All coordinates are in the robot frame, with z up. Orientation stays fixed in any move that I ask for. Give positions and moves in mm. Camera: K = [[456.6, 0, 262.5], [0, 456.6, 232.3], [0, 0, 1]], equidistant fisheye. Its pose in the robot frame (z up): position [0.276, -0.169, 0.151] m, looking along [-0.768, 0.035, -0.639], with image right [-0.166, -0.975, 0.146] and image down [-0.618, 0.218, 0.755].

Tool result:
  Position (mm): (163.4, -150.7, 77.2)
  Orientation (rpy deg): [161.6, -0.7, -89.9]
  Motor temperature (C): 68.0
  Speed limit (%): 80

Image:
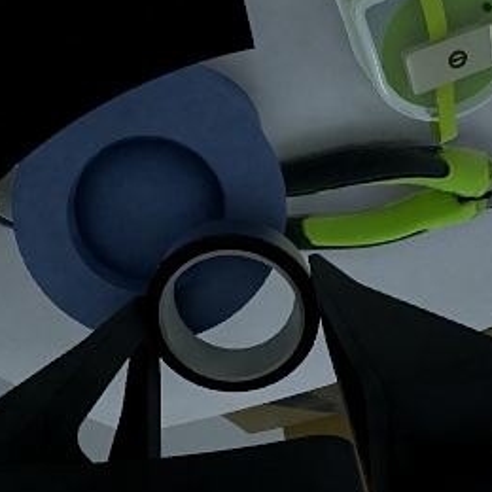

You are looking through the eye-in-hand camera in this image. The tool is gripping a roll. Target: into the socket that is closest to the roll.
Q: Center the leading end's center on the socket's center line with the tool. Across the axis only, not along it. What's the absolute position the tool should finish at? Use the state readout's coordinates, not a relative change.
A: (191.1, -130.6, 63.6)

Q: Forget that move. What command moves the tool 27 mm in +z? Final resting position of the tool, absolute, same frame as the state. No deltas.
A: (163.4, -150.7, 104.2)
